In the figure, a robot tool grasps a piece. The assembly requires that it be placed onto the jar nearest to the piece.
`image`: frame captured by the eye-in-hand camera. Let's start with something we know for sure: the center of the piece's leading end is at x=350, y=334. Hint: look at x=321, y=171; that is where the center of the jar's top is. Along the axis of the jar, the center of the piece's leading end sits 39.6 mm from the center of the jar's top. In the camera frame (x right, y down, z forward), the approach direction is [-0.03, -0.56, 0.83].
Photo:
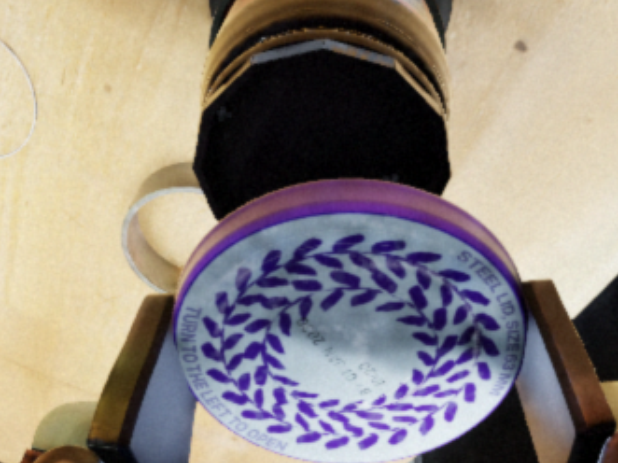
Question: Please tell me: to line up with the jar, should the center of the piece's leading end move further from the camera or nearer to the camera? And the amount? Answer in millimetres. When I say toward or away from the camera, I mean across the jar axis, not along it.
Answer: Nearer, 9.9 mm
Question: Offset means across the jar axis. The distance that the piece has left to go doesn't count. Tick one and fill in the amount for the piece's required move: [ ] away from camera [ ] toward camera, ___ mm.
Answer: Toward camera, 9.9 mm
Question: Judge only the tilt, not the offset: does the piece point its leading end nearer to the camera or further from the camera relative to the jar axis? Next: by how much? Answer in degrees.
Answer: Further, 7 deg
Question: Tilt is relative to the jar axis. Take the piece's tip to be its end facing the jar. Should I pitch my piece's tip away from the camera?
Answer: No.
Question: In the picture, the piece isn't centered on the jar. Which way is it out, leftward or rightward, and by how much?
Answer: Rightward, 6.8 mm
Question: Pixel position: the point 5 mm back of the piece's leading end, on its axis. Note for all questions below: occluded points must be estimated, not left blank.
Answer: x=350, y=352
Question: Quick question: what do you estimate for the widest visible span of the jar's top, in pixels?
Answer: 256 px
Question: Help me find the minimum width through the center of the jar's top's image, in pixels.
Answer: 213 px
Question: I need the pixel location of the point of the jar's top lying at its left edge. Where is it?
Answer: x=193, y=168
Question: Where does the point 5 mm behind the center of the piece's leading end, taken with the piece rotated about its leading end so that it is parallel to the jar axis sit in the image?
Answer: x=350, y=354
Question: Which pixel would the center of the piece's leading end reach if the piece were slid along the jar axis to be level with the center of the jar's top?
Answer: x=349, y=206
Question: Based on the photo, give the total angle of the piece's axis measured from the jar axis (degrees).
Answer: 7 deg
